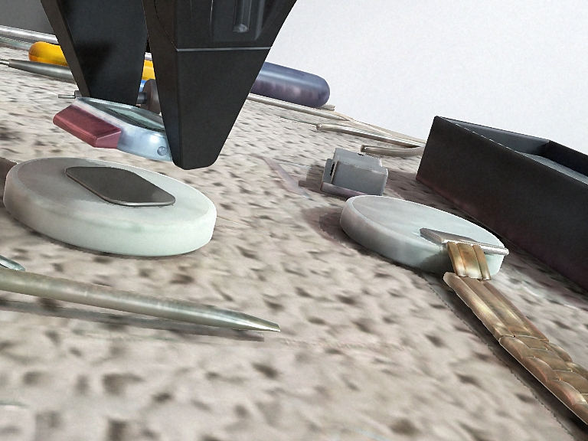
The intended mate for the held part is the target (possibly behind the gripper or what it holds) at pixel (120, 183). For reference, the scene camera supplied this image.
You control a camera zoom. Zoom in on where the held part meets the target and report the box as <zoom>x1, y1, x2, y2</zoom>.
<zoom>50, 50, 270, 270</zoom>
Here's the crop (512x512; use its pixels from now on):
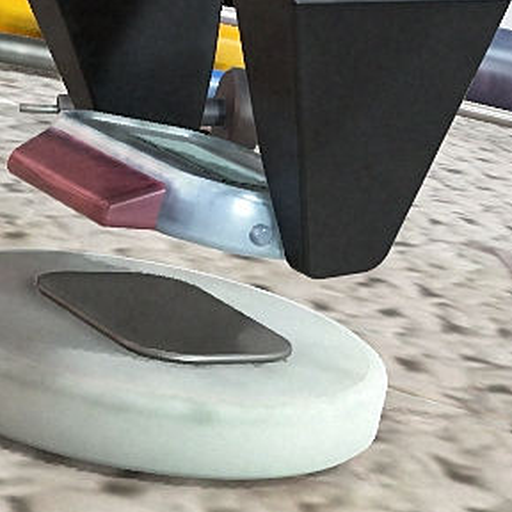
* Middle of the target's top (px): (164, 310)
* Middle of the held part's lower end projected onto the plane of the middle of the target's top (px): (176, 321)
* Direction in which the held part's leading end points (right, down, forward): [-0.30, 0.93, 0.21]

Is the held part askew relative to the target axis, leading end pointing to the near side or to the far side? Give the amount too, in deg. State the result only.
Near side, 3°

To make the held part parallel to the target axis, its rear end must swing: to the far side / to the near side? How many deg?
Near side, 3°
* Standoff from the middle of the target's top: 12.3 mm

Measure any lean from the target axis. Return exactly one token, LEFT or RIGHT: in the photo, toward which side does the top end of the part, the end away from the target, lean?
RIGHT

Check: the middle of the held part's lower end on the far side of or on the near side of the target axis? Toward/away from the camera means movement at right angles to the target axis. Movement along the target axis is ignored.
Near side

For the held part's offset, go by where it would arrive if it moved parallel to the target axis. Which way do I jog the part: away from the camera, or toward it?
away
